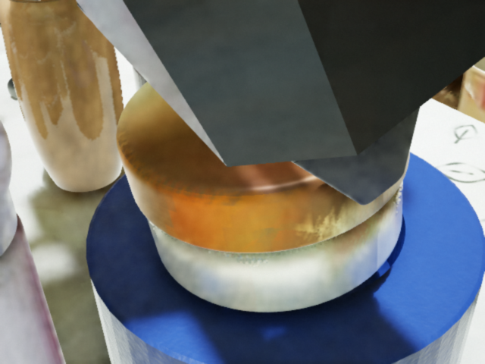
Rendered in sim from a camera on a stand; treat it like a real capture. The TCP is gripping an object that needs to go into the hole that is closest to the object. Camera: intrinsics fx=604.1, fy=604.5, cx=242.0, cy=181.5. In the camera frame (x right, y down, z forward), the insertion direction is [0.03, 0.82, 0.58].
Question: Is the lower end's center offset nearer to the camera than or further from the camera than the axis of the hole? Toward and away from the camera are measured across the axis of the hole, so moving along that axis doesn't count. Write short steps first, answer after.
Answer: Lower end at (276, 217), hole at (282, 216)
Gap along the axis ≈ 6.8 mm
Pushed straight in, it lands at (276, 236)
Its miss has a component of 19.5 px nearer to the camera
Scale that way ≈ 2.17 px/mm
Offset = 19.5 / 2.17 = 9.0 mm
Final answer: Nearer
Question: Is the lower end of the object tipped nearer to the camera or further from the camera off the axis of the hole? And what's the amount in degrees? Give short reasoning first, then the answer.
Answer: If it were straight, the object would be seen about 51° from end-on
It's seen about 48° from end-on
Its upper end leans 51 - 48 = 3° nearer to the camera, so its lower end points further from the camera
Final answer: 3° further
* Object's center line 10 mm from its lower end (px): (272, 190)
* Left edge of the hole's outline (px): (163, 215)
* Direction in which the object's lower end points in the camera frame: [0.14, 0.77, 0.62]
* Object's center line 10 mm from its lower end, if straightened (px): (276, 188)
